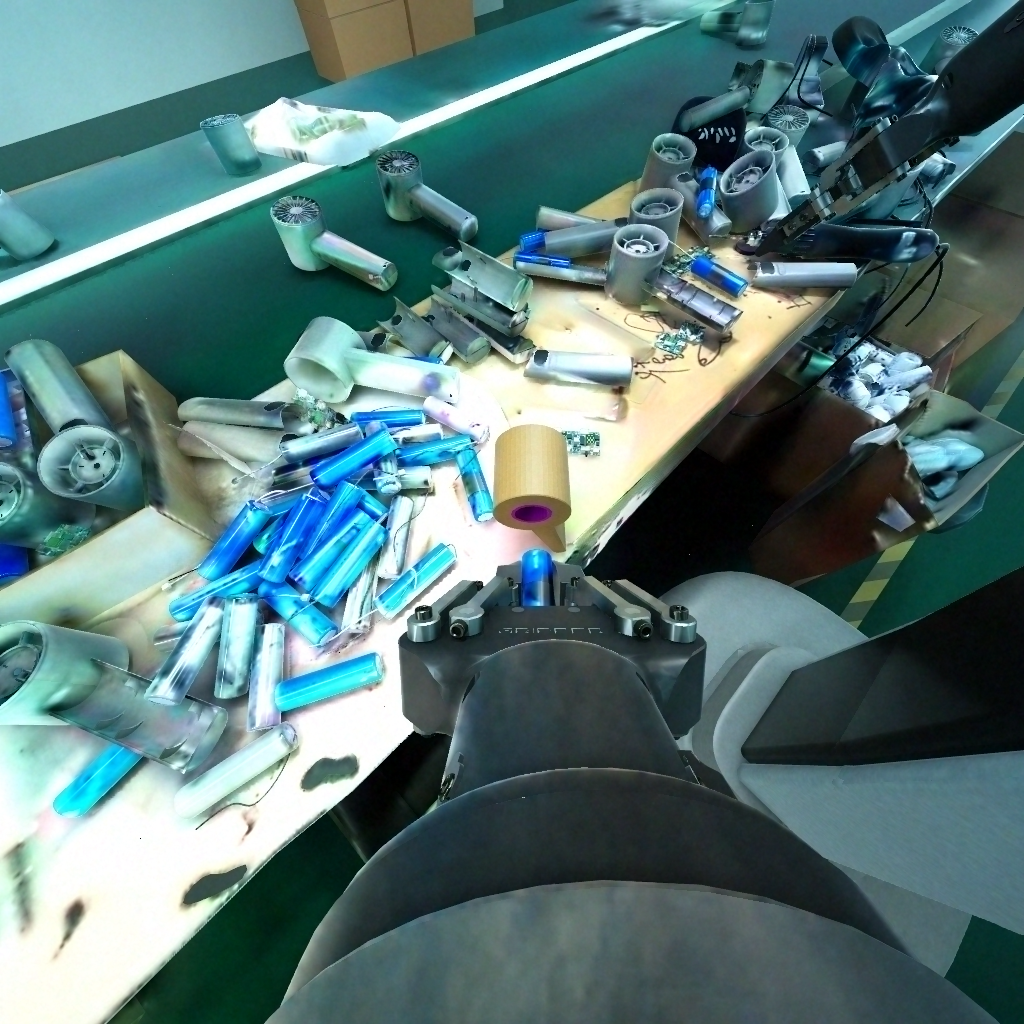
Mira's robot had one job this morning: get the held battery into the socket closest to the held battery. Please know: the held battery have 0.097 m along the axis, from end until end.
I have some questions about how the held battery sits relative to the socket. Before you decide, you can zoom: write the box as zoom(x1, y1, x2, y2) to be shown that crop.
zoom(440, 470, 620, 650)
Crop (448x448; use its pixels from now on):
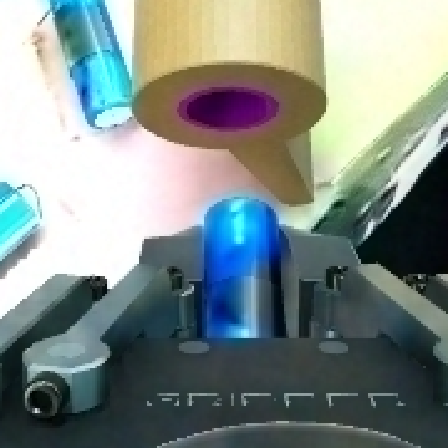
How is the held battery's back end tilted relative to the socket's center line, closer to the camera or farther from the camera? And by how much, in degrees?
Closer, 15°
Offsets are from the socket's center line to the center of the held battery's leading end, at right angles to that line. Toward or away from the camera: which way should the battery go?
Toward the camera
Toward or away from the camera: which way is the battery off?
Away from the camera
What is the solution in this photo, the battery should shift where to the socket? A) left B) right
A
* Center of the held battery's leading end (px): (240, 217)
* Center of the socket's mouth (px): (228, 110)
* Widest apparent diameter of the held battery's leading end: 75 px
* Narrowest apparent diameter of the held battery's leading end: 43 px
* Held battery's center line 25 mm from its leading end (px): (242, 310)
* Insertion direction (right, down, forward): [0.01, -0.89, 0.45]
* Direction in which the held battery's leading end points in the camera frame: [0.02, -0.75, 0.66]
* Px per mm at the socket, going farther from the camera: 1.8
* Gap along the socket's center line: 27.1 mm
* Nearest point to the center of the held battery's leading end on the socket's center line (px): (230, 212)
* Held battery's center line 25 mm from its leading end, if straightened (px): (242, 320)
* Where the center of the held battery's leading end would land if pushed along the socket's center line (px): (238, 116)
